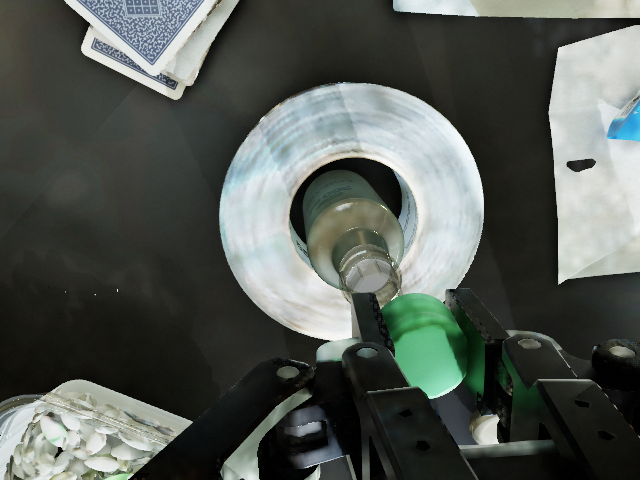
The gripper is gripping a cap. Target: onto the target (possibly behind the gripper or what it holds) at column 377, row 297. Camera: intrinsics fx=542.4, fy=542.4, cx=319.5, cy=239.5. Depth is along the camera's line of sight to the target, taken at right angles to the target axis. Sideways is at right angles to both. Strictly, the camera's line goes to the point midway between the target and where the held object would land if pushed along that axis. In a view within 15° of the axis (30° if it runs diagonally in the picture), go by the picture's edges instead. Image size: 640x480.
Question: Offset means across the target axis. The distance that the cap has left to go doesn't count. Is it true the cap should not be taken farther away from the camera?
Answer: No
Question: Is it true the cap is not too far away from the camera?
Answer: Yes
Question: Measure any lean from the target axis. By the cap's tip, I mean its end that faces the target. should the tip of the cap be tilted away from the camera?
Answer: yes
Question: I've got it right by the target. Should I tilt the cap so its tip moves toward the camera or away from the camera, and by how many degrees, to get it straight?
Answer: Tip away from the camera, 2.6°
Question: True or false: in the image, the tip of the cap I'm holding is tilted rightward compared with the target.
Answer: True
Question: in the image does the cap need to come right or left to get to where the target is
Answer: left
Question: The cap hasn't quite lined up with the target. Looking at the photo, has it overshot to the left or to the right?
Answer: It has overshot to the right.
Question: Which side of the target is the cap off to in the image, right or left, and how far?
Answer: Right, 6.2 mm
